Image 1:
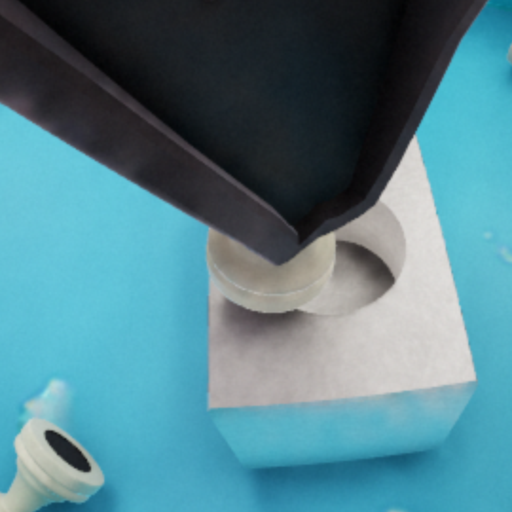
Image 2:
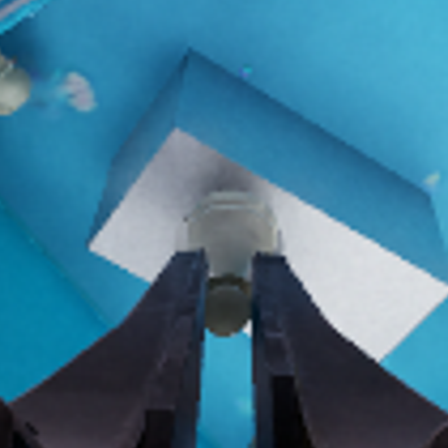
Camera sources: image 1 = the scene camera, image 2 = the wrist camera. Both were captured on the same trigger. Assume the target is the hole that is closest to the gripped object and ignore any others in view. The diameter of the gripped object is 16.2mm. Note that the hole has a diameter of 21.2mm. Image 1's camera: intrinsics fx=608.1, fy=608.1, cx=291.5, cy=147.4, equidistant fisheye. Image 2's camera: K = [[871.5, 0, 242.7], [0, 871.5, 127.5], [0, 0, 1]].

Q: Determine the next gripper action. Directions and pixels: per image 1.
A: Swing the gripped object's rear end 9.5° left and 4.8° to the near side, pivoting on its leading end. Shift the gripped object 8.1 mm right and 4.0 mm to the far side. Then slide it straight in.
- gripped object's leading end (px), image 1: [269, 260]
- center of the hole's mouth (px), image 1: [329, 245]
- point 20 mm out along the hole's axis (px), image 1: [326, 148]
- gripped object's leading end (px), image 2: [232, 221]
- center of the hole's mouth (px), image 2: [228, 247]
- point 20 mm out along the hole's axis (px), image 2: [223, 318]
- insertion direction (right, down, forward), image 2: [0.03, -0.49, 0.87]
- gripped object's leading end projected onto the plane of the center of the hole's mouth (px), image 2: [233, 208]
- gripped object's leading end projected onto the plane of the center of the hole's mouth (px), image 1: [272, 276]
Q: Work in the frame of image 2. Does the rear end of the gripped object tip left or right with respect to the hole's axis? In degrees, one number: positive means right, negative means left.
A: -0.5
